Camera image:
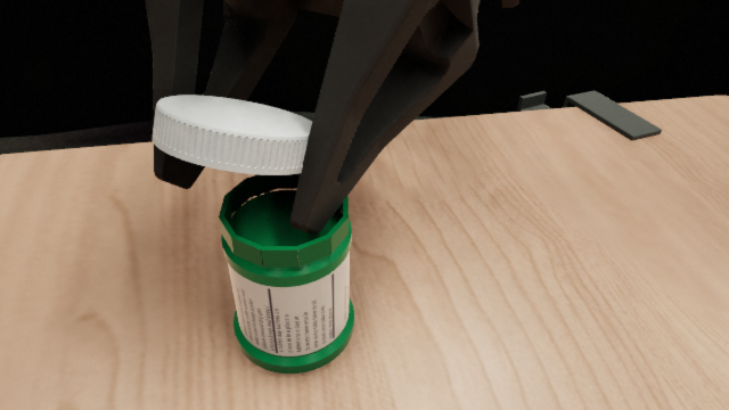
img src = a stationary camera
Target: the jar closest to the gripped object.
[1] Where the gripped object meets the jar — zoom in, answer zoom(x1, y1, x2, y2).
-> zoom(0, 0, 390, 390)
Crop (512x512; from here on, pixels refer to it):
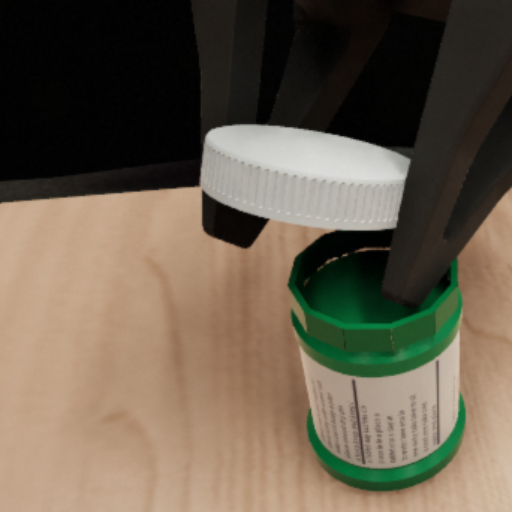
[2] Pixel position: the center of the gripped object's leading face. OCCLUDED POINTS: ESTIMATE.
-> (311, 195)
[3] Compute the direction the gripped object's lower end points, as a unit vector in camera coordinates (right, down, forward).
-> [-0.21, 0.93, 0.31]
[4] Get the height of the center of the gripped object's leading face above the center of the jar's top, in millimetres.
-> 16
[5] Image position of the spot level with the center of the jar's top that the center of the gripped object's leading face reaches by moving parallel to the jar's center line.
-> (321, 259)
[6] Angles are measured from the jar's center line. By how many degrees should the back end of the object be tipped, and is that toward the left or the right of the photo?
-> 15°, toward the left.
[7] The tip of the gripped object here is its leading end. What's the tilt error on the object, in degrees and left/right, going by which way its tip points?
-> 15° left
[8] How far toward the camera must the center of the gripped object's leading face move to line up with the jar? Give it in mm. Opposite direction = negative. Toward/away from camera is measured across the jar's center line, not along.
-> 6
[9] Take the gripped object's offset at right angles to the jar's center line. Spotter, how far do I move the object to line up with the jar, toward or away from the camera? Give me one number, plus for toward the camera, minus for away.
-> +6 mm
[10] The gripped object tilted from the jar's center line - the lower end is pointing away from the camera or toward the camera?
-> Toward
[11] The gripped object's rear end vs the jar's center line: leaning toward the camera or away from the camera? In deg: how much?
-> 18 degrees away
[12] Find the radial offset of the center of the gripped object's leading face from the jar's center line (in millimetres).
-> 12
